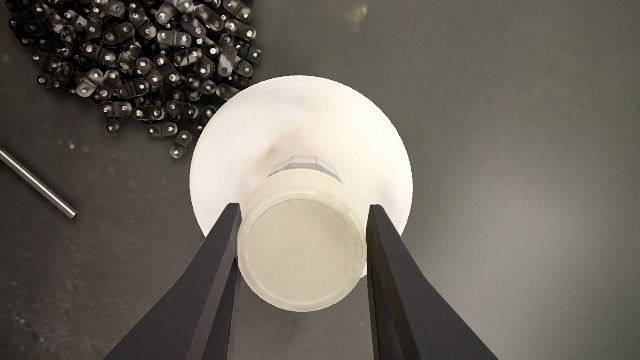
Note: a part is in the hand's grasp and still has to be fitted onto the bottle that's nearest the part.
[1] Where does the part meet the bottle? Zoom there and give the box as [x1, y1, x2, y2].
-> [230, 100, 460, 330]
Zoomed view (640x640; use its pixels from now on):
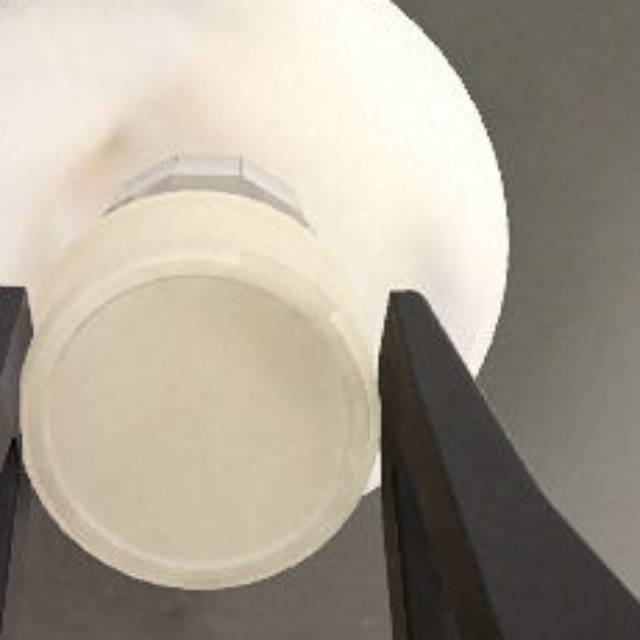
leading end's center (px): (201, 353)
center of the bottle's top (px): (203, 301)
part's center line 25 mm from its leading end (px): (198, 425)
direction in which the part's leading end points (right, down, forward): [-0.03, -0.19, 0.98]
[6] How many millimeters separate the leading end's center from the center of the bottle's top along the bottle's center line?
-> Can't tell exactly from nearly end-on: probably 0 to 13 mm. A look from the side would help.
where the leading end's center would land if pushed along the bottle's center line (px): (202, 341)
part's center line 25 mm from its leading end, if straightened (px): (197, 420)
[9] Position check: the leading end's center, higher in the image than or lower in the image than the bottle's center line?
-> lower
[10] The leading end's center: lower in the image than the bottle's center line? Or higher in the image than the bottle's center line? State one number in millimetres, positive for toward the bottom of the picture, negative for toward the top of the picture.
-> 5.1
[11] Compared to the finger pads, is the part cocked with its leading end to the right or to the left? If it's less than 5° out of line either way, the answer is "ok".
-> ok
